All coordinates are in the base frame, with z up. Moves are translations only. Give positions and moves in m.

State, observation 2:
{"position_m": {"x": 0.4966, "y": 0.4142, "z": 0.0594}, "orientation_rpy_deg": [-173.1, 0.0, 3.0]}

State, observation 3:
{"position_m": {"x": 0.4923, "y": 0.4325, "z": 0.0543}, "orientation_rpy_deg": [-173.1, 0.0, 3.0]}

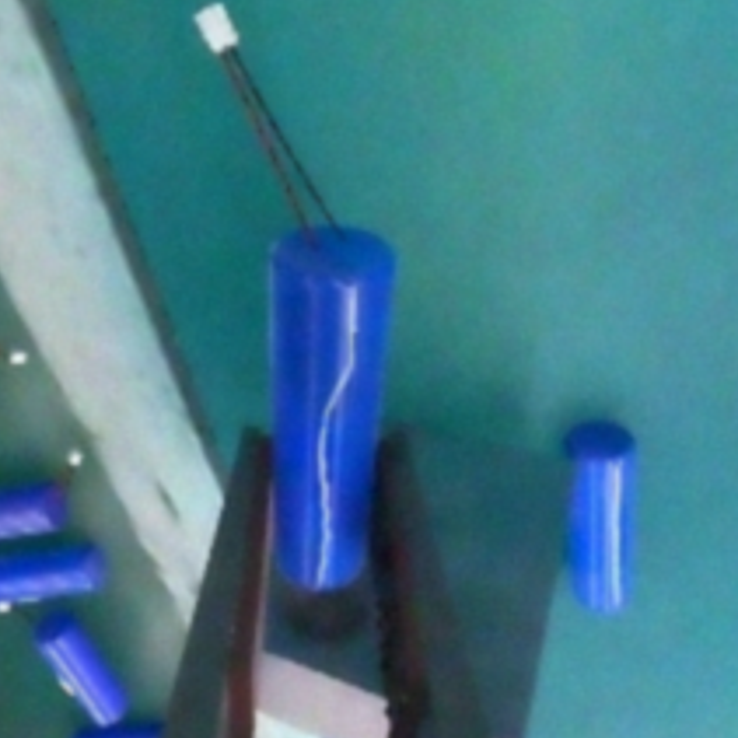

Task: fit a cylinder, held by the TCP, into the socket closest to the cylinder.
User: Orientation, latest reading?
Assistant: [-173.1, 0.0, 3.0]
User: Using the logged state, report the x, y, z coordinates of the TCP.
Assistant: {"x": 0.4923, "y": 0.4325, "z": 0.0543}
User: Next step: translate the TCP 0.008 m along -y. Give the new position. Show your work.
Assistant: Now at {"x": 0.4923, "y": 0.4325, "z": 0.0543}
Move by {"x": 0.0000, "y": -0.0080, "z": 0.0000}
x: 0.4923 + 0.0000 = 0.4923
y: 0.4325 - 0.0080 = 0.4245
z: 0.0543 + 0.0000 = 0.0543
Answer: {"x": 0.4923, "y": 0.4245, "z": 0.0543}
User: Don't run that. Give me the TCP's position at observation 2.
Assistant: {"x": 0.4966, "y": 0.4142, "z": 0.0594}
